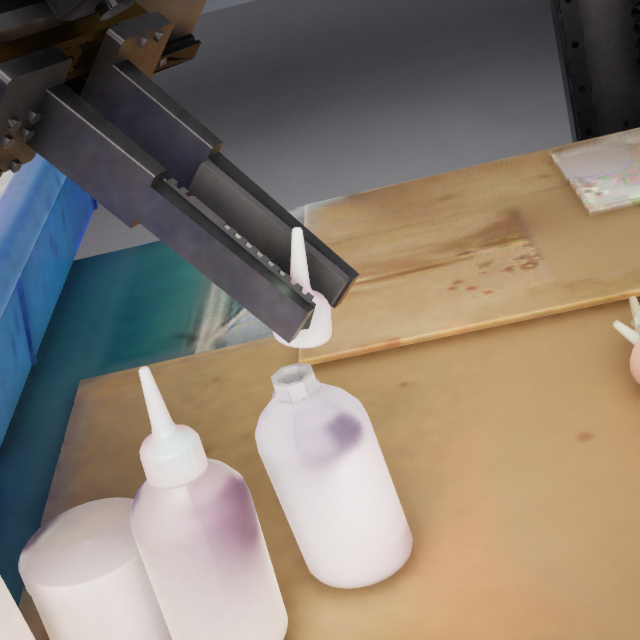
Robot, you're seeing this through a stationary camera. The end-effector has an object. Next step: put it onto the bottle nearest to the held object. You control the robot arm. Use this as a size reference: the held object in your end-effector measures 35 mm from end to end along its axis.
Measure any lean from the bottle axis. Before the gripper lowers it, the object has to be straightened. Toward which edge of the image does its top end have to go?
Left
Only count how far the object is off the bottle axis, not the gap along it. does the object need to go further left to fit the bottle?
yes
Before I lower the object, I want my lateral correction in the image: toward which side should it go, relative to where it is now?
The left.
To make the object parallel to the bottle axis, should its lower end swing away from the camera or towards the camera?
towards
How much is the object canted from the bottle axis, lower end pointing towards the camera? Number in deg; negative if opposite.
-9
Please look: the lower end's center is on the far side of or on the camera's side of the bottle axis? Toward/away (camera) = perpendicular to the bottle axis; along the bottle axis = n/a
far side
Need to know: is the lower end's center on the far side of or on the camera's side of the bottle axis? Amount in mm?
far side, 4.8 mm
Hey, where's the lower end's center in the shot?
(302, 334)
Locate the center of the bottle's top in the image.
(292, 374)
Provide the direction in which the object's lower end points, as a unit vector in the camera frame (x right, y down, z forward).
[0.03, 0.83, 0.56]
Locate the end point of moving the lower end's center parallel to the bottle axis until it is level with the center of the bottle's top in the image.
(310, 361)
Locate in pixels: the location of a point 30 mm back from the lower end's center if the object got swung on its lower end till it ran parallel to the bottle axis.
(276, 240)
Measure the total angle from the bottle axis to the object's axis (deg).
14°
